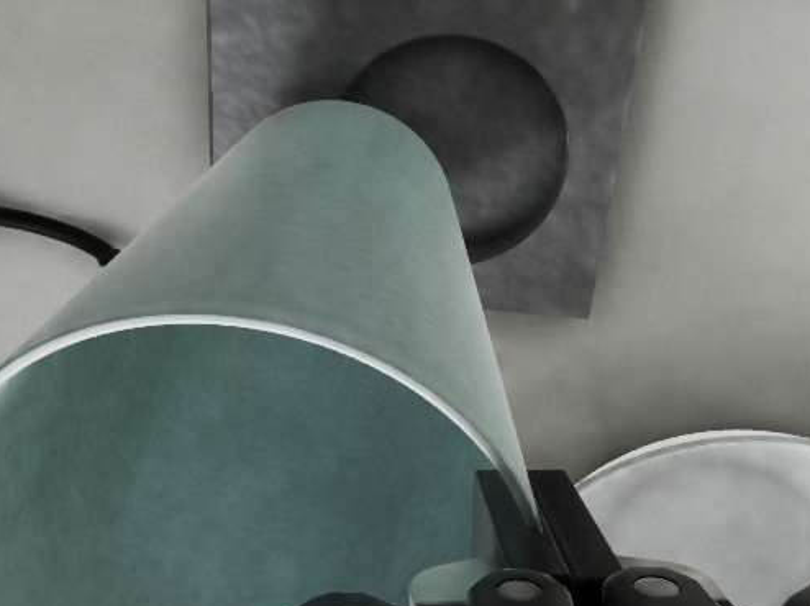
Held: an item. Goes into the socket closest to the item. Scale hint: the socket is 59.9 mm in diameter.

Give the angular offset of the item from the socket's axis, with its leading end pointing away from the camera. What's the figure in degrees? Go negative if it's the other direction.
-1
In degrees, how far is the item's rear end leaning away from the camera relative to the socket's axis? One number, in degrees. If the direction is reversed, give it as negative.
1
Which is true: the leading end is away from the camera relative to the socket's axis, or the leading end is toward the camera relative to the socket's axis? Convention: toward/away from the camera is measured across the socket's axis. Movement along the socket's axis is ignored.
away
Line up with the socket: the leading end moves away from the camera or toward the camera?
toward
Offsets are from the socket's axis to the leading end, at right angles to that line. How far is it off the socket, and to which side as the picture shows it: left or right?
23.5 mm to the left
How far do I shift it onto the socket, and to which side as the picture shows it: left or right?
23.5 mm to the right
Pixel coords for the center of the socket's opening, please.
[445, 157]
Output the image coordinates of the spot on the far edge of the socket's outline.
[420, 264]
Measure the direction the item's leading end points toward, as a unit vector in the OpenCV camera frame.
[0.12, -0.55, 0.83]
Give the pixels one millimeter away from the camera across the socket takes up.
3.9
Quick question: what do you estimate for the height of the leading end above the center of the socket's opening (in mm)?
18.1
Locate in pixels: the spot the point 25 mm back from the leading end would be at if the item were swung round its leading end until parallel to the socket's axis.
[321, 256]
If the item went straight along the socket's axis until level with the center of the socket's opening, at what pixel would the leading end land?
[344, 183]
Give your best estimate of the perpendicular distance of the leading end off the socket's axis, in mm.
26.5
